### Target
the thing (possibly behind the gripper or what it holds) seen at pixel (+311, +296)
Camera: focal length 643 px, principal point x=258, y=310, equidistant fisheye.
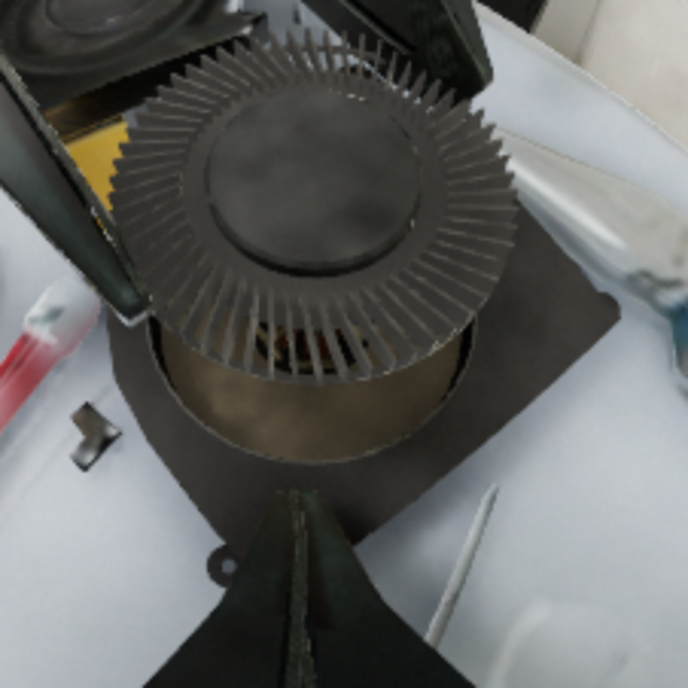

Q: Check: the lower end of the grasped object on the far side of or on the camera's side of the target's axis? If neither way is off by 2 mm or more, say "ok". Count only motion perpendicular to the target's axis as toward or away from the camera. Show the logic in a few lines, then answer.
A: Leading end at x=313, y=188, target at x=311, y=296
Gap along the axis ≈ 28.4 mm
Pushed straight in, it lands at x=311, y=277
Its miss has a component of 18.5 px away from the camera
Scale that way ≈ 4.87 px/mm
Offset = 18.5 / 4.87 = 3.8 mm
Answer: far side
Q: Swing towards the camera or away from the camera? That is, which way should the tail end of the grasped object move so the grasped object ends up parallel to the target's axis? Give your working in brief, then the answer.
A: If it were straight, the grasped object would be seen about 35° from end-on
It's seen about 33° from end-on
Its tail end leans 35 - 33 = 2° towards the camera, so its leading end points away from the camera
Answer: away
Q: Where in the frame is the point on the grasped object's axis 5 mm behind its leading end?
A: x=314, y=169
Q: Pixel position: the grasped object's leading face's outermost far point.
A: x=315, y=47
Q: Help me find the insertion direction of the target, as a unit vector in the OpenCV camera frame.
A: [0.06, 0.41, 0.91]
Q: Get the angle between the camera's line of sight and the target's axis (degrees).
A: 26 degrees
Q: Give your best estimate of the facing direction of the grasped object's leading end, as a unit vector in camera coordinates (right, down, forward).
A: [0.06, 0.38, 0.92]
